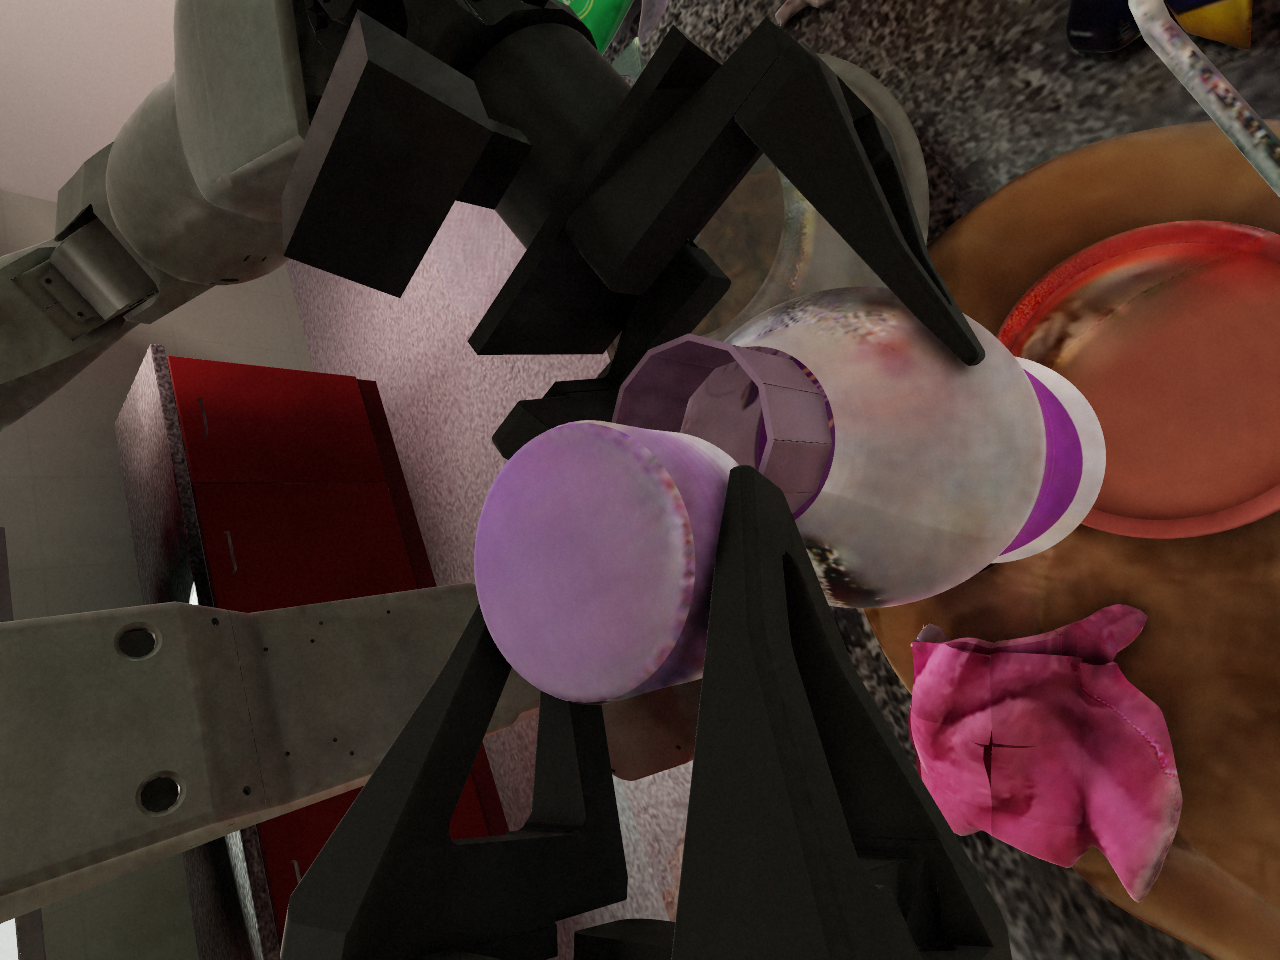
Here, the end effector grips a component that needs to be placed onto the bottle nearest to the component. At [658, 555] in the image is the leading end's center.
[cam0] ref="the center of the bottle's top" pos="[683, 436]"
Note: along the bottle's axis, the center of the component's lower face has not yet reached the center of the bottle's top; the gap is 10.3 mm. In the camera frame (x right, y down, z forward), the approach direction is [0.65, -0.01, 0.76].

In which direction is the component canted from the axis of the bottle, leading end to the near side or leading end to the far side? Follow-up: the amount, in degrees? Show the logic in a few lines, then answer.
If it were straight, the component would be seen about 39° from end-on
It's seen about 31° from end-on
Its back end leans 39 - 31 = 8° to the near side, so its leading end points to the far side
Final answer: 8° to the far side
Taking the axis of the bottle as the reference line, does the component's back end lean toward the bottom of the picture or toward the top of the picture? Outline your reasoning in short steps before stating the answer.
Leading end at [658, 555]
20 mm back along its center line: [599, 559]
If it were straight, that would be at [586, 566]
The difference has a component of 7.4 px toward the top of the picture
At about 5.78 px/mm, that's 7.4 / 5.78 = 1.3 mm
Its back end leans asin(1.3 / 20) = 4° that way, so its leading end points toward the bottom of the picture
Final answer: Up
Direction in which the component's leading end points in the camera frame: [0.54, 0.06, 0.84]
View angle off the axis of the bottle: 37°
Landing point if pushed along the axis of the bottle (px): [690, 551]
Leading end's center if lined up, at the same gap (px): [652, 434]
